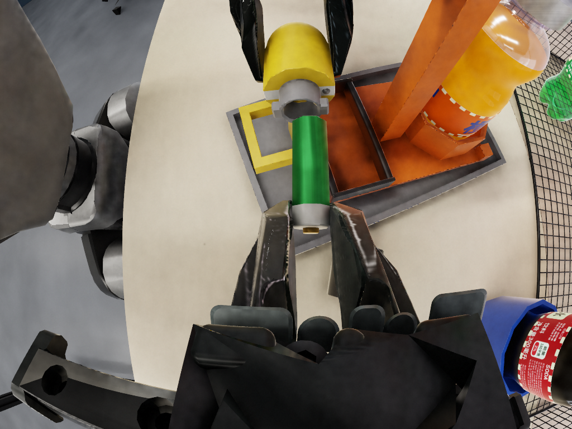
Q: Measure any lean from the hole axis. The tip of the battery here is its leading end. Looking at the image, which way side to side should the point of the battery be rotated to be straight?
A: Left
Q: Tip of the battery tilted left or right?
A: Right
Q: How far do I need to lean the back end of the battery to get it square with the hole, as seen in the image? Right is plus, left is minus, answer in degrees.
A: 2°
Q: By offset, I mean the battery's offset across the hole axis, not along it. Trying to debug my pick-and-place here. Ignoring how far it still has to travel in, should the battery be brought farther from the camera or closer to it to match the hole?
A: Farther
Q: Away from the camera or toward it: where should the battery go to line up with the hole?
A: Away from it
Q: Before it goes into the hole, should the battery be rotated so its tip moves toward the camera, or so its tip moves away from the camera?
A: It should be rotated so its tip moves away from the camera.
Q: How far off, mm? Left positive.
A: -3.4 mm
